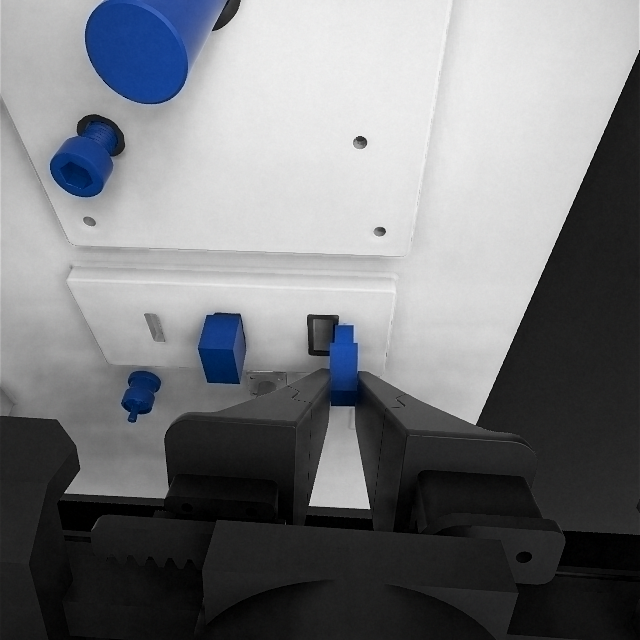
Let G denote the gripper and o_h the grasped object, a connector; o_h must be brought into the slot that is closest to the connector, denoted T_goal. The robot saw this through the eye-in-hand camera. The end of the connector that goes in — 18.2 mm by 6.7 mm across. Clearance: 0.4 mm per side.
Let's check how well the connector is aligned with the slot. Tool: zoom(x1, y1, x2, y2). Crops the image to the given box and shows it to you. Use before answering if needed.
zoom(270, 300, 390, 420)
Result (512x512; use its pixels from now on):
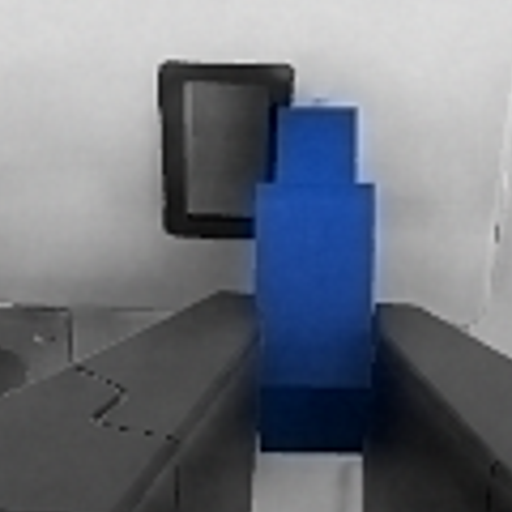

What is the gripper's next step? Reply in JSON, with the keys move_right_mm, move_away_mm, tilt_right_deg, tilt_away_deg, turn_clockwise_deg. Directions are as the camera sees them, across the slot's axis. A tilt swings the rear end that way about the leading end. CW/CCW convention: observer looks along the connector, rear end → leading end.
{"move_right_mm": -8.4, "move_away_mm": 0.4, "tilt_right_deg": 0, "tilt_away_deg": 1, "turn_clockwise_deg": 4}

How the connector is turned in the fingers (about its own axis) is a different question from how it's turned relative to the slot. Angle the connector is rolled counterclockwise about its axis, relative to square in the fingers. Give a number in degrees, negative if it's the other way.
5

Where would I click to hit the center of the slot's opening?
(225,155)

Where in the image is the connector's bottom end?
(320,177)

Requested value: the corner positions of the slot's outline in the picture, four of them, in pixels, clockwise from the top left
(182,81), (270,84), (265,224), (184,221)

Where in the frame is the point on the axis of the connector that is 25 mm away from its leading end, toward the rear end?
(314,413)

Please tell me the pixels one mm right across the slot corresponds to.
11.2

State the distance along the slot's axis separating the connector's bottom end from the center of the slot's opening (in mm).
2 mm

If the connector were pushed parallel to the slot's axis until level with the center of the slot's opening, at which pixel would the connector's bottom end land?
(320,156)
